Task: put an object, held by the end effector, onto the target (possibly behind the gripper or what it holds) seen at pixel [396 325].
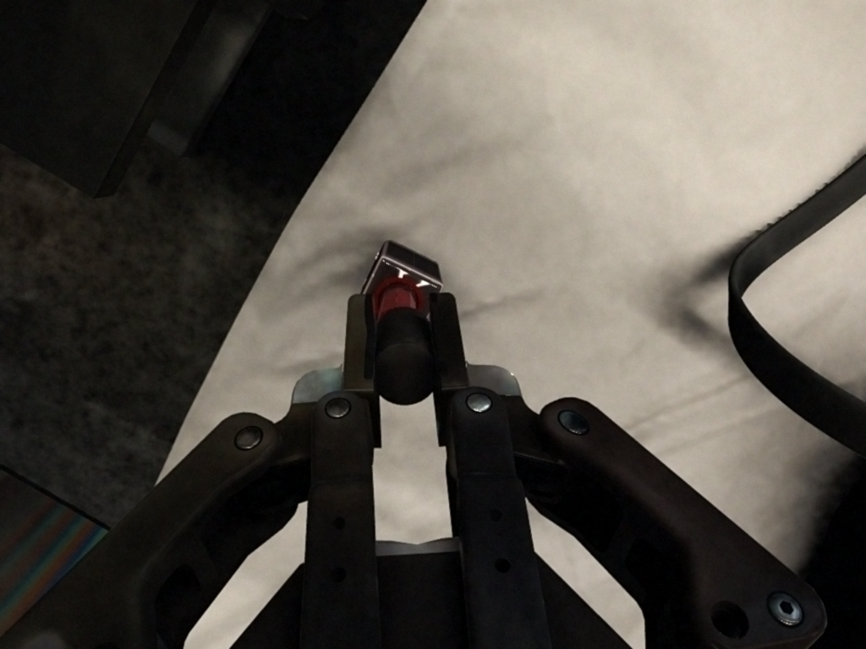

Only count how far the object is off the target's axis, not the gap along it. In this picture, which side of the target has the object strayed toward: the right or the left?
It has strayed toward the right.

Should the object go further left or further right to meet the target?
left

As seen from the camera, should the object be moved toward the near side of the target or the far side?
far
